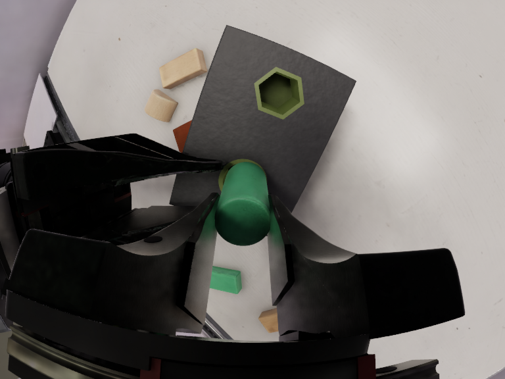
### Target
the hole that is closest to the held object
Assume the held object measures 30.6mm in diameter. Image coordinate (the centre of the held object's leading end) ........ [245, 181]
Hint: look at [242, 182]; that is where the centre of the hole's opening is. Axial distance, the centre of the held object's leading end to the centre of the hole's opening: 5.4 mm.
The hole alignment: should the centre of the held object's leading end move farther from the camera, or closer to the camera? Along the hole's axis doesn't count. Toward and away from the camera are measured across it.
Farther
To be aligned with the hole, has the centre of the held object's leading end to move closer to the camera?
No
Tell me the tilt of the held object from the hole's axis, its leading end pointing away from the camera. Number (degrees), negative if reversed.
4
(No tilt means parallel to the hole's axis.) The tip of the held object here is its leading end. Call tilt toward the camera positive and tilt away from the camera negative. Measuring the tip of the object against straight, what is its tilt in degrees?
-4°
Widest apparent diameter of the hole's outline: 40 px
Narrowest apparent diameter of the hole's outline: 37 px
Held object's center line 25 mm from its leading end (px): [244, 194]
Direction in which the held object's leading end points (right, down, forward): [0.00, -0.38, 0.92]
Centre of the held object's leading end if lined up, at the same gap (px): [242, 185]
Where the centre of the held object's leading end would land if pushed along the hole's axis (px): [246, 178]
